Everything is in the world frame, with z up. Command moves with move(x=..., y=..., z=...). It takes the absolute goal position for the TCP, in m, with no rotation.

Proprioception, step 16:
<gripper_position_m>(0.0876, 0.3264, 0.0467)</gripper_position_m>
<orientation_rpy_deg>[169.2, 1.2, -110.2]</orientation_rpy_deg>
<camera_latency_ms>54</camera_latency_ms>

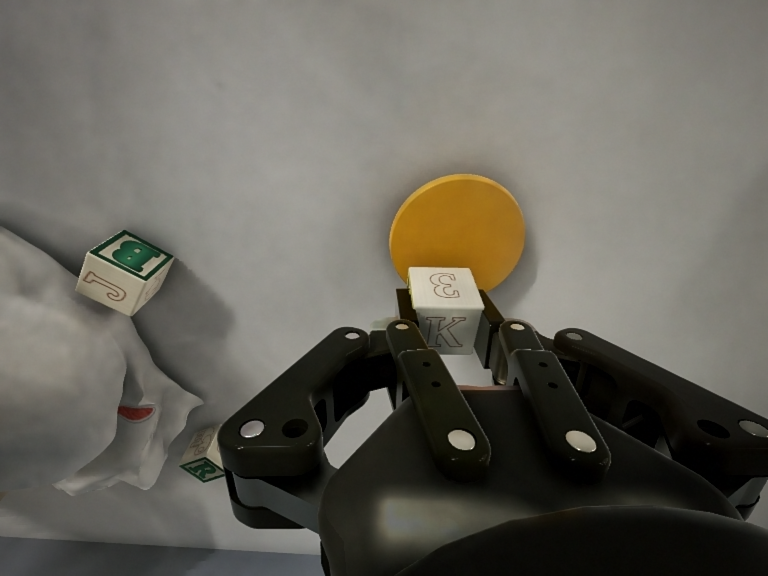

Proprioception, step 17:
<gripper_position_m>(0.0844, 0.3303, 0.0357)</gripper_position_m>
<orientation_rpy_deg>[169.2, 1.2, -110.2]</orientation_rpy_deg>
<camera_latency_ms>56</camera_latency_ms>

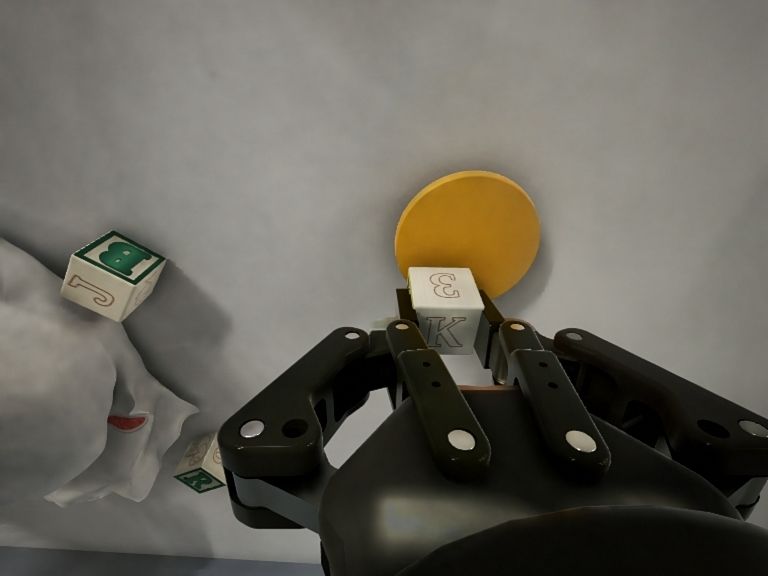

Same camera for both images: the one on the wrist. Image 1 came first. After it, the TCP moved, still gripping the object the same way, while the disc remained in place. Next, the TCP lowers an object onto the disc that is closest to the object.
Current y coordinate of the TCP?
0.3303
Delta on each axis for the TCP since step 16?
(-0.0032, 0.0039, -0.0110)
